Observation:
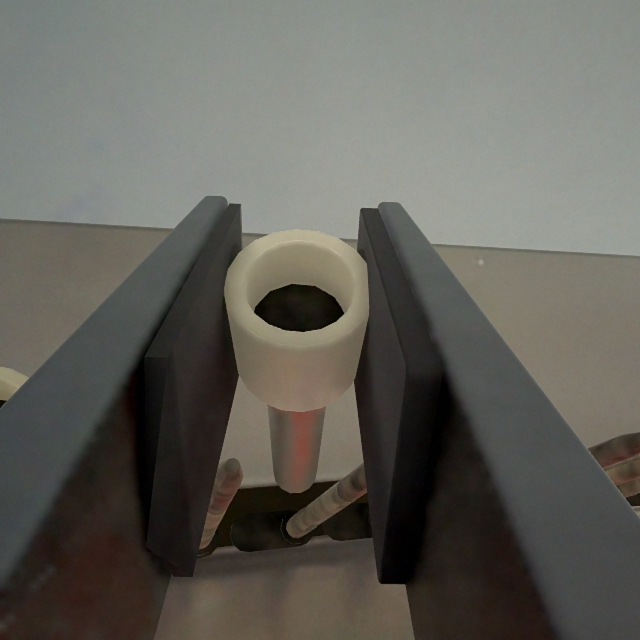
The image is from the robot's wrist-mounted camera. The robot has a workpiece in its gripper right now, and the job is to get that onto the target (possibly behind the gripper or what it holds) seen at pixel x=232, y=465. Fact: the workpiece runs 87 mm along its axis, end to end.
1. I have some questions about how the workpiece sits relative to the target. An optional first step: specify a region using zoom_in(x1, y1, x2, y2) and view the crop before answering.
zoom_in(200, 380, 380, 560)
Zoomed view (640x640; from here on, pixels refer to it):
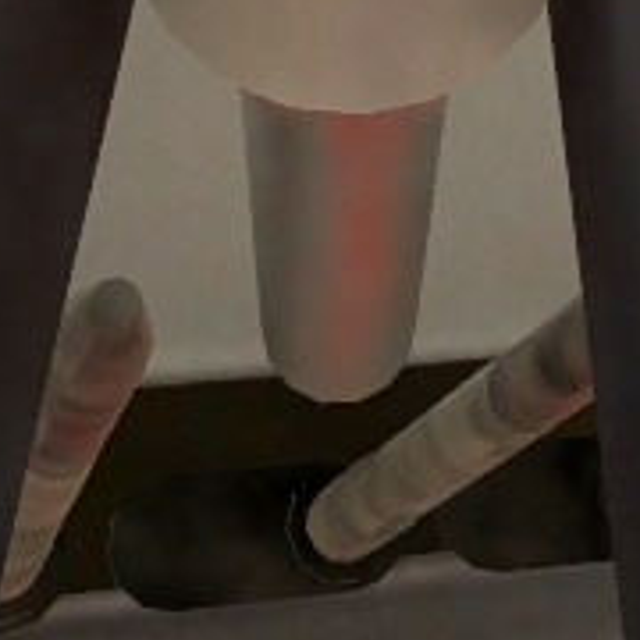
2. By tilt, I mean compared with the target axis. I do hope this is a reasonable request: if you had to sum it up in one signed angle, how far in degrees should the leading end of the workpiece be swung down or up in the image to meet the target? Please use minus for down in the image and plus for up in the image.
+3°
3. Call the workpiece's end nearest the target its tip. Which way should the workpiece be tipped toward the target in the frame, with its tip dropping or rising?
rising
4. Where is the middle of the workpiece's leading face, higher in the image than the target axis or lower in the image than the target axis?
lower
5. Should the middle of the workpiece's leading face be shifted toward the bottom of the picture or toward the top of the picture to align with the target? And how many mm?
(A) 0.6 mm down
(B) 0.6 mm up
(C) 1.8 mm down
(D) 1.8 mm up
D
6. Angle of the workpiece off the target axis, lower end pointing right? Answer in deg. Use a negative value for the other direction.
12
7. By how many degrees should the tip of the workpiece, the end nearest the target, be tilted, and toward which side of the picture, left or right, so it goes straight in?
12° to the left
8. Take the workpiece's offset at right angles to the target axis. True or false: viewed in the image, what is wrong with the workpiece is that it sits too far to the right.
True
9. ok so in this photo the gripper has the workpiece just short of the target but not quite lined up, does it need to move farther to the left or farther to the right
farther to the left
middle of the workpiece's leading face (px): (338, 324)
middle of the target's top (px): (117, 302)
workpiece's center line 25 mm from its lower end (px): (341, 210)
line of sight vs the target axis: 16°
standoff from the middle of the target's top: 4.9 mm
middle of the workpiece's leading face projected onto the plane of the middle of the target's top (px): (325, 339)
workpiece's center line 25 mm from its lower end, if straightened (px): (419, 233)
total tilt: 13°
